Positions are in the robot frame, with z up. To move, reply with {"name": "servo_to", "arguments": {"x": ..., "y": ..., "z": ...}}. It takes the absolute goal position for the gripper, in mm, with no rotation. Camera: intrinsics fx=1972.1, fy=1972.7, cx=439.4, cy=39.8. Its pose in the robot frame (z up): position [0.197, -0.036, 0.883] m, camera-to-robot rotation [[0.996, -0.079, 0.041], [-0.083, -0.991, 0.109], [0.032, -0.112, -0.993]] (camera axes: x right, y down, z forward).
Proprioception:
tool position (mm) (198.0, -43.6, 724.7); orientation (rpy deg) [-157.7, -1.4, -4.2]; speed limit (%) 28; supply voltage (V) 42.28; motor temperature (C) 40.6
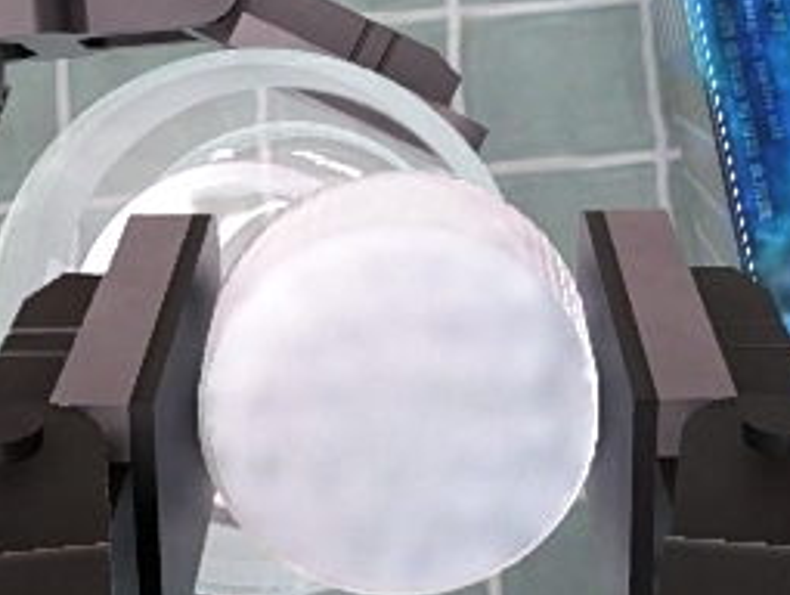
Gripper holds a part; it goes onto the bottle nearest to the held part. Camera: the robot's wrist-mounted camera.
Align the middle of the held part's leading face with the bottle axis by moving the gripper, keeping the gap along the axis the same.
{"name": "servo_to", "arguments": {"x": 184.0, "y": -41.7, "z": 724.7}}
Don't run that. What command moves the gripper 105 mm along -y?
{"name": "servo_to", "arguments": {"x": 198.0, "y": -148.6, "z": 724.7}}
